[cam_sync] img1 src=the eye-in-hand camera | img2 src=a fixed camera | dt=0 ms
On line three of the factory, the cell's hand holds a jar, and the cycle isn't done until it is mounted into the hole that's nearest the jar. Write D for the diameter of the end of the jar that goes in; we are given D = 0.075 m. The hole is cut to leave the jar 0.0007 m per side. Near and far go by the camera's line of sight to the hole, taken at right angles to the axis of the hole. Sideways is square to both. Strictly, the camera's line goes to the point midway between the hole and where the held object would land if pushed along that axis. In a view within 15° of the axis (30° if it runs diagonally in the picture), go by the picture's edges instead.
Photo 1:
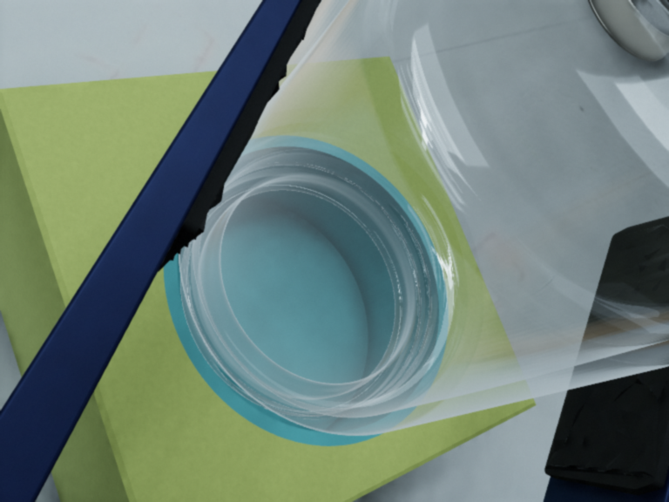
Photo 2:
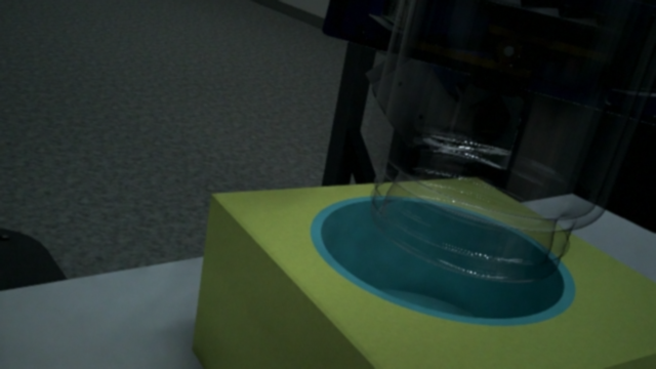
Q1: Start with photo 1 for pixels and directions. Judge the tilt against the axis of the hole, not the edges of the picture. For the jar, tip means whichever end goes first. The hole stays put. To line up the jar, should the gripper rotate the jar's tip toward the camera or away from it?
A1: Rotate the tip 3° toward the camera.
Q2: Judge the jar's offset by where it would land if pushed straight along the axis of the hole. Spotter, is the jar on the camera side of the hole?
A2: Yes
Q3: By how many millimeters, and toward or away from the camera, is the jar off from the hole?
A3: 9 mm toward the camera.
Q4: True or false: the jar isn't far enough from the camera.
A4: True
